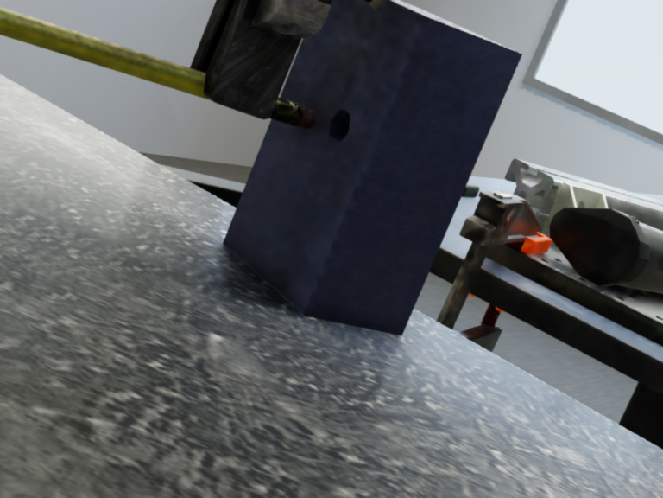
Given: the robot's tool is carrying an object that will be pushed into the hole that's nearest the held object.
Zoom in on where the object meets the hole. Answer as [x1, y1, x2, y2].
[260, 50, 370, 160]
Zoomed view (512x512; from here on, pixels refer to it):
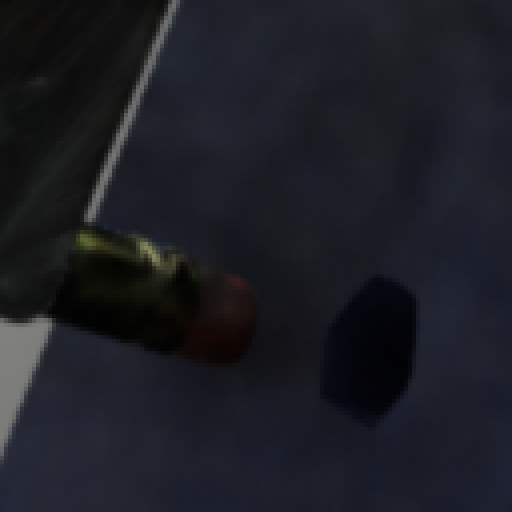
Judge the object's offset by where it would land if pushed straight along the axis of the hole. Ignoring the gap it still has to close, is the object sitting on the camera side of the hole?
No
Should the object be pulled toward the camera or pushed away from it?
pulled
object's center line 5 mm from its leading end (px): (174, 307)
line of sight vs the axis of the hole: 55.1°
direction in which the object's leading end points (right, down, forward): [0.79, 0.20, 0.58]
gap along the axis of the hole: 2.9 mm
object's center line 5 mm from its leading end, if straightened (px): (174, 308)
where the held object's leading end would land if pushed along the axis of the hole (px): (270, 337)
